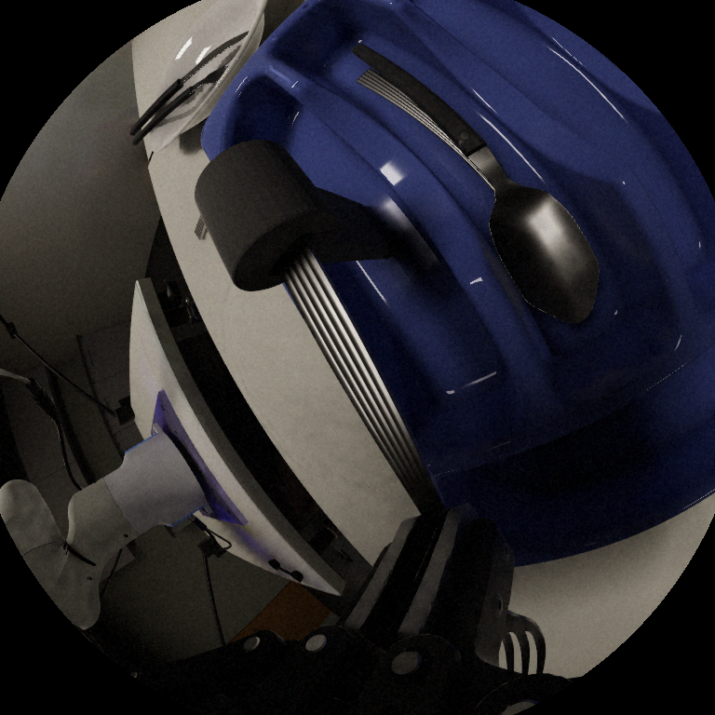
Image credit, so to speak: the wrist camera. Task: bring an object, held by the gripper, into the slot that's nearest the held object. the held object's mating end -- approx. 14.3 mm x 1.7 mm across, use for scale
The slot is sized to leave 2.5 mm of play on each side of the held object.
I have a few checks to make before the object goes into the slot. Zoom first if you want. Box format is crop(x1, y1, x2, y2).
crop(210, 150, 450, 390)
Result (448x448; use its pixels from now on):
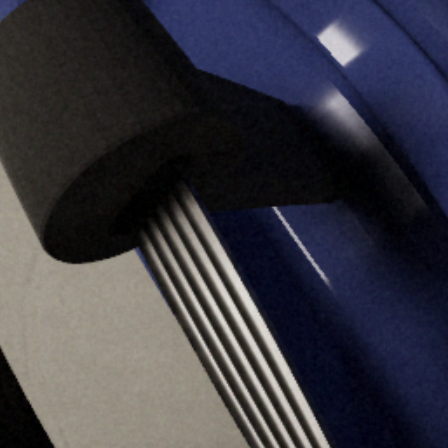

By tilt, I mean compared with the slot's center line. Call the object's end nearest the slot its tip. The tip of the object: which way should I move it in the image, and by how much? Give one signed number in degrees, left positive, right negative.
2.3°

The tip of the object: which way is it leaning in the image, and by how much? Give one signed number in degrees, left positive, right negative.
-2.3°

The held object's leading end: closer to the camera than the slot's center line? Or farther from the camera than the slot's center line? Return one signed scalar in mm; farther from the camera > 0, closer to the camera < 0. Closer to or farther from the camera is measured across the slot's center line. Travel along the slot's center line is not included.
0.8

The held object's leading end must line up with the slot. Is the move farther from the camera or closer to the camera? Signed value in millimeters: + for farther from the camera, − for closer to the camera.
-0.8

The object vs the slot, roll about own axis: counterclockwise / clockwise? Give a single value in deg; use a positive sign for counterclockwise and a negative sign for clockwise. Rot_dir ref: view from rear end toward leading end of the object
0.8

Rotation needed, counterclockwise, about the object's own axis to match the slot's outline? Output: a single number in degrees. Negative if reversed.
-0.8

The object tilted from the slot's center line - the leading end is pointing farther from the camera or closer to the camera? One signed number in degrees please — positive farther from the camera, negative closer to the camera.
8.7

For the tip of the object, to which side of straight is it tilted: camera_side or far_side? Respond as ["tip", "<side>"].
["tip", "far_side"]
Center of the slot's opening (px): (147, 196)
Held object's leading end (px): (156, 205)
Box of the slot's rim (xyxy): [108, 154, 196, 234]
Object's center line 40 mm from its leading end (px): (286, 435)
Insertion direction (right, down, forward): [-0.53, -0.85, 0.00]
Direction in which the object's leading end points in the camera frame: [-0.49, -0.86, 0.15]
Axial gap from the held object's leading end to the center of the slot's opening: 1.7 mm
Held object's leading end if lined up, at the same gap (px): (152, 204)
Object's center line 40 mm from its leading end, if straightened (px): (296, 428)
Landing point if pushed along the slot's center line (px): (151, 197)
